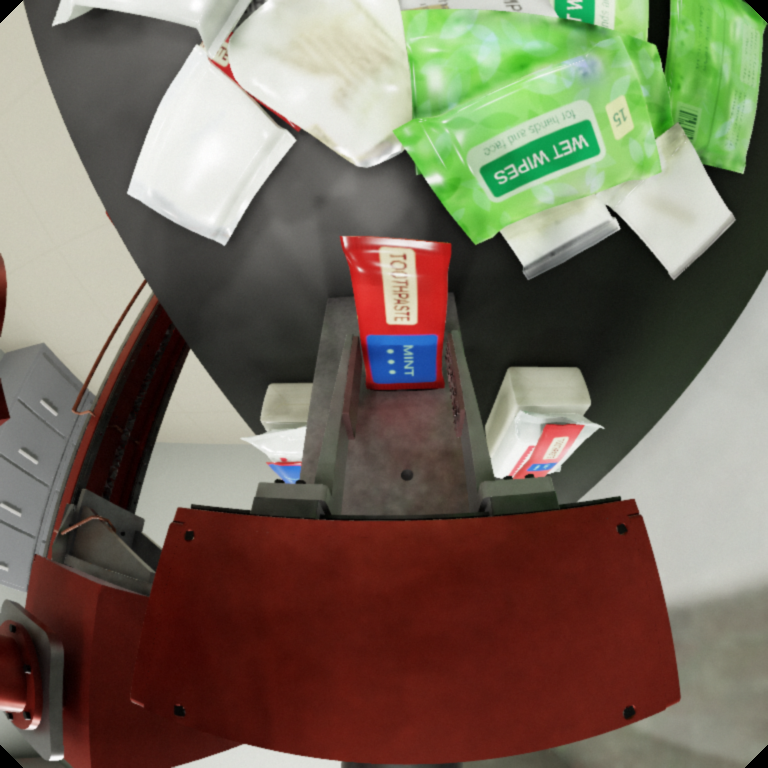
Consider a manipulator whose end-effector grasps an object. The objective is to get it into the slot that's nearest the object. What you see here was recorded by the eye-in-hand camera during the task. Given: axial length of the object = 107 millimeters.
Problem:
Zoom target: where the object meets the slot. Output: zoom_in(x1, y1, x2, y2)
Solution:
zoom_in(270, 180, 560, 470)
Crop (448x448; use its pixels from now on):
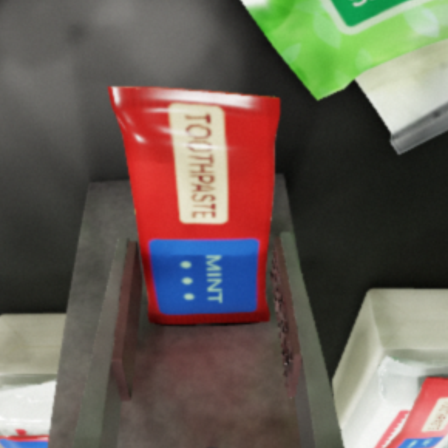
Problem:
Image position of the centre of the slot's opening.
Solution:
(209, 319)
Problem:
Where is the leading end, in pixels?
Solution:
(209, 322)
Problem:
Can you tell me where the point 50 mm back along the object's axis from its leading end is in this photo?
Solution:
(203, 233)
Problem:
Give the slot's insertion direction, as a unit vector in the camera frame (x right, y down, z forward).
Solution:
[0.08, 0.59, 0.81]
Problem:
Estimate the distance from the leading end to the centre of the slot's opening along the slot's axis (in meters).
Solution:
0.002 m
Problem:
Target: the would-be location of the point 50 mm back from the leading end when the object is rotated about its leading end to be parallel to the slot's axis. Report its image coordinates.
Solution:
(204, 234)
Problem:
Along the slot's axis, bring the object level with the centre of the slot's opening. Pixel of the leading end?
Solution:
(209, 324)
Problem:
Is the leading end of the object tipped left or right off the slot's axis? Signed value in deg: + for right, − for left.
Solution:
1
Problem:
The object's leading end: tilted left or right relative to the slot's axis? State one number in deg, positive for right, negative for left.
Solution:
1
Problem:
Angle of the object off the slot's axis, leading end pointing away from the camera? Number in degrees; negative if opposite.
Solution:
0
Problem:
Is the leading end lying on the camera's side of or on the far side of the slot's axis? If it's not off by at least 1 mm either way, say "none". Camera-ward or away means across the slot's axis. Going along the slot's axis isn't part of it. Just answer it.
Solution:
Camera's side
